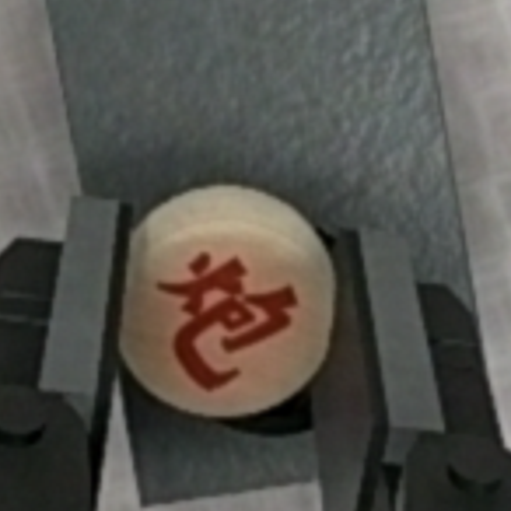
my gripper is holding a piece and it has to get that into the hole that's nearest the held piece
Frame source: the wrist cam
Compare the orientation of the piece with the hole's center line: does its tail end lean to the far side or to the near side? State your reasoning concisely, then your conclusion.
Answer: Leading end at (223, 276)
10 mm back along its center line: (225, 322)
If it were straight, that would be at (216, 303)
The difference has a component of 16.7 px to the far side
At about 9.15 px/mm, that's 16.7 / 9.15 = 1.8 mm
Its tail end leans asin(1.8 / 10) = 10° that way, so its leading end points to the near side
=> far side

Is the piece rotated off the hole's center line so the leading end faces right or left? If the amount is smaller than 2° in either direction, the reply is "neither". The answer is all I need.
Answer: left

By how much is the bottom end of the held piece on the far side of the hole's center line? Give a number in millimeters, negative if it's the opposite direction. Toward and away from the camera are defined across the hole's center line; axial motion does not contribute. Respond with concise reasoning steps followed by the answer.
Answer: Leading end at (223, 276), hole at (271, 327)
Gap along the axis ≈ 7.0 mm
Pushed straight in, it lands at (228, 259)
Its miss has a component of 57.9 px to the near side
Scale that way ≈ 8.42 px/mm
Offset = 57.9 / 8.42 = 6.9 mm
=> -6.9
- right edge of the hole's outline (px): (382, 351)
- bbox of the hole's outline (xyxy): [159, 217, 384, 436]
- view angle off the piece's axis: 28°
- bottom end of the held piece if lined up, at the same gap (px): (268, 347)
